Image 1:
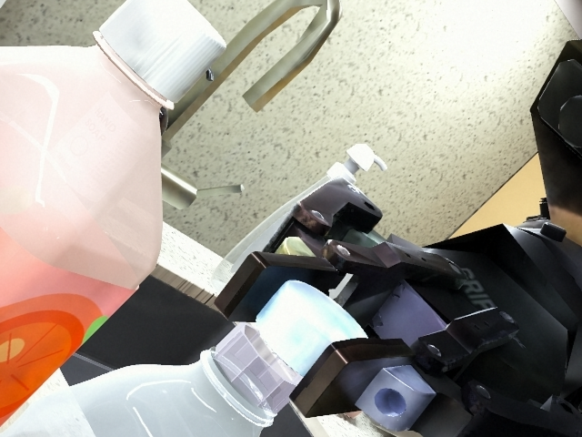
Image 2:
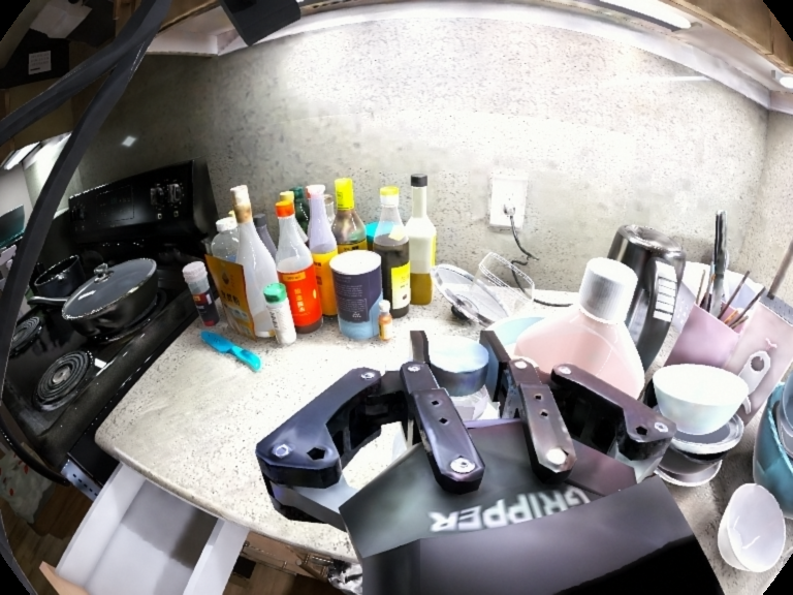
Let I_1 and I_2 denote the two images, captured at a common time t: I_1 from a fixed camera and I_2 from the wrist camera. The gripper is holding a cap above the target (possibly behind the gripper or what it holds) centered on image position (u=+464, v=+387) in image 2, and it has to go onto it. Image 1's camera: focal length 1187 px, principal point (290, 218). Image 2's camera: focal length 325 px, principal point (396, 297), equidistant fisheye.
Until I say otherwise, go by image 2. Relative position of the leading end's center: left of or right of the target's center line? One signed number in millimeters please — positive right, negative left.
-6.4
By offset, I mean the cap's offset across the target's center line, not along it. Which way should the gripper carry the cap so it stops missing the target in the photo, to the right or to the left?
It should carry it to the right.
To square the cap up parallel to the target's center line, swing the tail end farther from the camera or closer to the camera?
closer
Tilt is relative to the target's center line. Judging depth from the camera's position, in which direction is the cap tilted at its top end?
Away from the camera's position
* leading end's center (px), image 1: (299, 351)
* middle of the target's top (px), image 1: (271, 354)
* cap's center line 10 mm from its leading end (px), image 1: (320, 326)
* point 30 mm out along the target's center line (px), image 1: (344, 284)
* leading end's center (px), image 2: (453, 376)
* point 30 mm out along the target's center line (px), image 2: (471, 342)
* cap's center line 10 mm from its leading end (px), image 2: (455, 359)
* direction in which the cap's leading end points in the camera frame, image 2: [-0.02, 0.92, 0.40]
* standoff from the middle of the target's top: 7.4 mm
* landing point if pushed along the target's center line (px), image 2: (452, 386)
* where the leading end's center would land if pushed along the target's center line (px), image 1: (281, 369)
